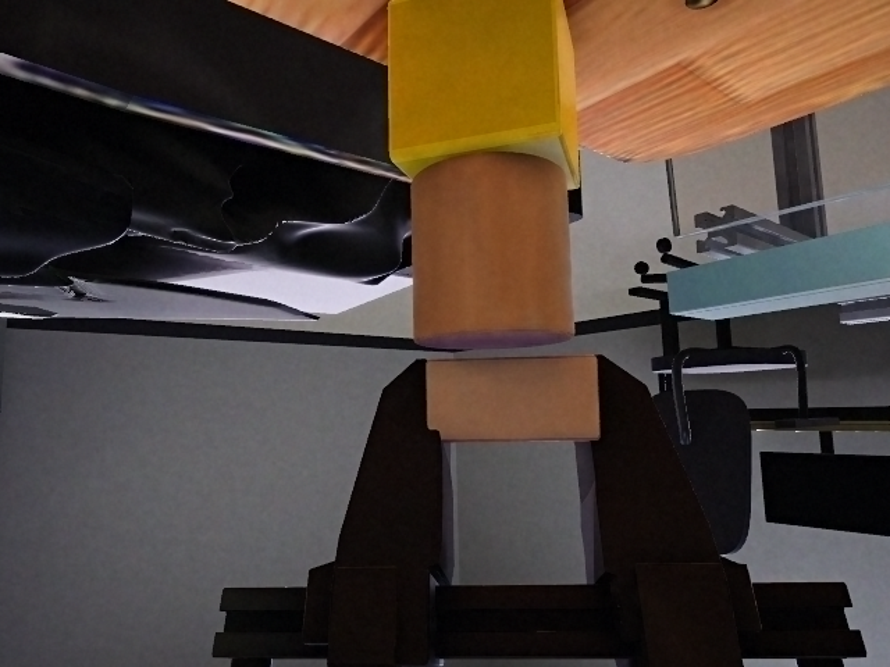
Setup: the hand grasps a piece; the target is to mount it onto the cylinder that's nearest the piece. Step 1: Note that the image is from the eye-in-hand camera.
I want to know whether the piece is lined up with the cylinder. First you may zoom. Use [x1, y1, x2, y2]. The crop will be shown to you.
[350, 250, 650, 550]
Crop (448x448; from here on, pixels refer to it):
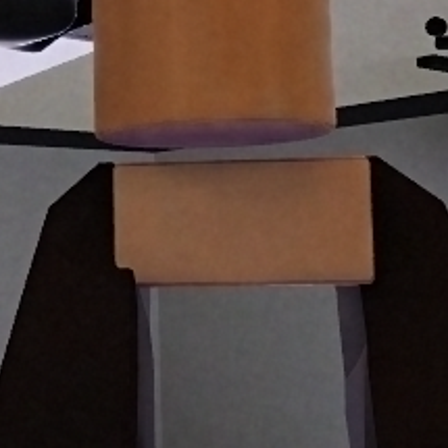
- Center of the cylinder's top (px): (214, 136)
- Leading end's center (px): (239, 172)
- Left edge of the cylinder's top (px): (95, 141)
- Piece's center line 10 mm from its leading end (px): (242, 248)
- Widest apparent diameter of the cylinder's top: 241 px
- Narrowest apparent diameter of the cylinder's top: 27 px
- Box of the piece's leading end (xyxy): [111, 154, 370, 186]
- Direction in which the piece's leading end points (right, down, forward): [-0.01, -0.99, 0.17]
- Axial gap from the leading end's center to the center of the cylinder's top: 4 mm
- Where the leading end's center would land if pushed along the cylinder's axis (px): (238, 144)
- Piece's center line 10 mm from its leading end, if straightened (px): (242, 248)
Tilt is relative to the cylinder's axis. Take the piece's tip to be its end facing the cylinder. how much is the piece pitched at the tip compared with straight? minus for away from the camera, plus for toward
-3°
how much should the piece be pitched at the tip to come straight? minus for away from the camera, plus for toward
+3°
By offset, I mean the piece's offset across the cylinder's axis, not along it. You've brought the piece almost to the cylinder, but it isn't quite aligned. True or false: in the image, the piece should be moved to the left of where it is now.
True
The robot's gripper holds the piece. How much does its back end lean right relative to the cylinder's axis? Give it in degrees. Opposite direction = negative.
0
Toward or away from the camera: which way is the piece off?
Away from the camera
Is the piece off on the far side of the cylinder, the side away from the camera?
Yes
